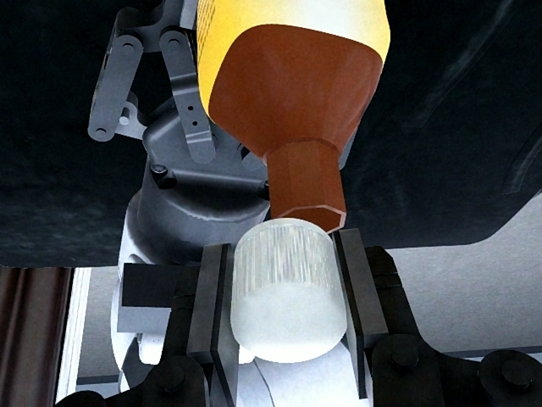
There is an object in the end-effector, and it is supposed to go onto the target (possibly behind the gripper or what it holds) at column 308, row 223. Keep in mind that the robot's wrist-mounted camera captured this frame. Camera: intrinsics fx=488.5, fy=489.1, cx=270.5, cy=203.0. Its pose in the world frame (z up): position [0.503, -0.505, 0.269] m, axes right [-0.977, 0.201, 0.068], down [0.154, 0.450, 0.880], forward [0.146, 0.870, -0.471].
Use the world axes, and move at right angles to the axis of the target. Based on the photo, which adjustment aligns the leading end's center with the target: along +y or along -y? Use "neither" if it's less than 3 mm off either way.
neither
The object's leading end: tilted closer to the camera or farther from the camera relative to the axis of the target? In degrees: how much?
farther, 27°
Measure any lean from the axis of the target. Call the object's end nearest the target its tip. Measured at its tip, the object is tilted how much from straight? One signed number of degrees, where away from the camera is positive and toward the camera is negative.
+27°
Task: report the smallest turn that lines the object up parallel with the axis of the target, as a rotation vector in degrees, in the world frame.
[-27, 3, 0]
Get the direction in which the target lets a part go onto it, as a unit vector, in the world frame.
[0.00, 0.00, -1.00]
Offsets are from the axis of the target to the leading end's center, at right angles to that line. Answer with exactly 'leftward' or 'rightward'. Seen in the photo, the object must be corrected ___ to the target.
rightward
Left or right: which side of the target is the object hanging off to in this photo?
left
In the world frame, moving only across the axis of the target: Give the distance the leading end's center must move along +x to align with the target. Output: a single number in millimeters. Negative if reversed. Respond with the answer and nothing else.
-7.6
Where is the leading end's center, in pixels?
[285, 258]
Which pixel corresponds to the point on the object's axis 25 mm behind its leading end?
[289, 326]
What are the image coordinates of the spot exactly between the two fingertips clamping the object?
[285, 277]
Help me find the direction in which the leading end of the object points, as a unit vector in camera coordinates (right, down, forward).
[-0.02, -0.57, 0.82]
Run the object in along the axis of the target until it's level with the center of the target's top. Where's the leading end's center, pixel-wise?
[282, 224]
